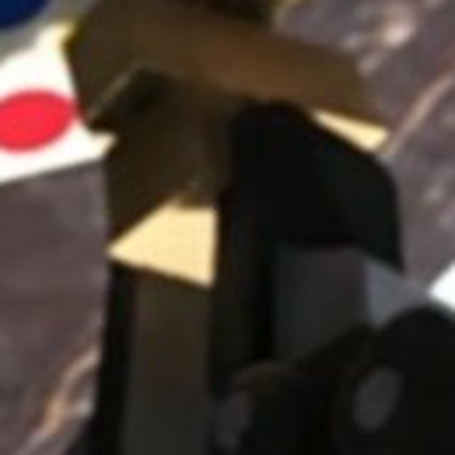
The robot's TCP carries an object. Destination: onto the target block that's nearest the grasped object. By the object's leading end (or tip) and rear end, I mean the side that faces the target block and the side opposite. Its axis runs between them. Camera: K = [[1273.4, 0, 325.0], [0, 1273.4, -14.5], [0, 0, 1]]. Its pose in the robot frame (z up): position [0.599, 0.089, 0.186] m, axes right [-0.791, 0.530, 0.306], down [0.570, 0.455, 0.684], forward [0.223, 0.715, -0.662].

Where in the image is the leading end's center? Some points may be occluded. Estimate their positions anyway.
[246, 162]
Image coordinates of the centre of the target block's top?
[242, 132]
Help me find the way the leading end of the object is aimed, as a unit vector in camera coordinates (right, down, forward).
[-0.18, -0.71, 0.68]
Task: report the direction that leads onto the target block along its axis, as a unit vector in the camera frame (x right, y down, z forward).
[-0.31, -0.68, 0.66]
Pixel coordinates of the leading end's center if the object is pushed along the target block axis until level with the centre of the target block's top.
[241, 145]
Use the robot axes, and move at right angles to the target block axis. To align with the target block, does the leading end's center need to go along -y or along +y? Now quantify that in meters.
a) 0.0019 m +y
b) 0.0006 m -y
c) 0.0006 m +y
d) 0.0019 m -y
d
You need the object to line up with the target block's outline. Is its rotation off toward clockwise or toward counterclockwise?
It's off toward clockwise.
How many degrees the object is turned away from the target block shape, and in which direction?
10° clockwise
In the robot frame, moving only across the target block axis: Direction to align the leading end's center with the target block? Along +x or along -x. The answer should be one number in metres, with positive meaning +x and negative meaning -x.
-0.0017
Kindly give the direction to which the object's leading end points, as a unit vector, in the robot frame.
[-0.11, 0.06, -0.99]
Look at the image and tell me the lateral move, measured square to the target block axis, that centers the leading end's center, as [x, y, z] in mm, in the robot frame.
[-1.7, -1.9, 0.0]
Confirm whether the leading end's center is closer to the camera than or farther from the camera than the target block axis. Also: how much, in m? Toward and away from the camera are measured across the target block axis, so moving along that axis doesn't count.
Farther, 0.0025 m
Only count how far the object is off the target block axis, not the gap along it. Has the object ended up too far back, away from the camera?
Yes
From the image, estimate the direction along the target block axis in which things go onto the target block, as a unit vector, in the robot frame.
[0.00, 0.00, -1.00]
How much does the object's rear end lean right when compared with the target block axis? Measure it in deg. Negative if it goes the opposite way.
-7
